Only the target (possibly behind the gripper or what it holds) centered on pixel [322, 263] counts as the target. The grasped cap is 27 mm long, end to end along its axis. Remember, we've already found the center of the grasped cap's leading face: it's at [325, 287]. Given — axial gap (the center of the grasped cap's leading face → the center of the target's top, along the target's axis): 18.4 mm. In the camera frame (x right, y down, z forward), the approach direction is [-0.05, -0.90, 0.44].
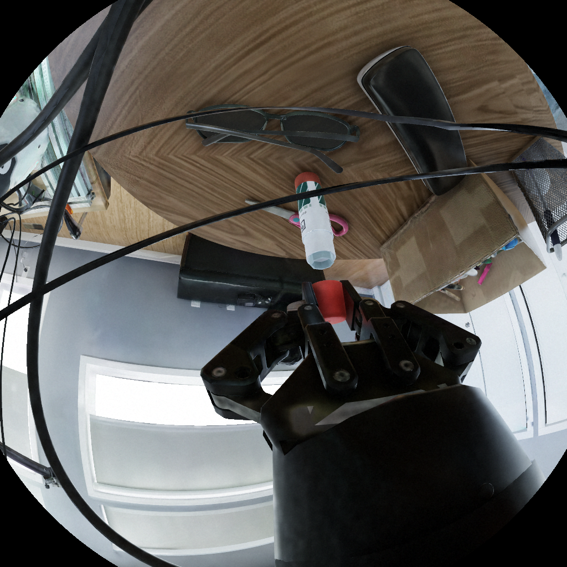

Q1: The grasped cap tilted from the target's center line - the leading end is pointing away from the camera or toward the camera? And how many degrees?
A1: Toward, 2 degrees
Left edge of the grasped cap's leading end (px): [308, 289]
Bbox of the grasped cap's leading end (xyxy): [308, 279, 342, 293]
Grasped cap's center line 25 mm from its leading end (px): [329, 319]
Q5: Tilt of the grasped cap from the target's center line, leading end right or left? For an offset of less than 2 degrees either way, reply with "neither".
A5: neither
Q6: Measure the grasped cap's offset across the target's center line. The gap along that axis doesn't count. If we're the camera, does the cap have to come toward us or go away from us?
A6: toward us
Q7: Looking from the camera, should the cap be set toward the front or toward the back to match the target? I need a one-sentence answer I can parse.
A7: It should be set toward the front.
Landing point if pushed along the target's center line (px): [322, 266]
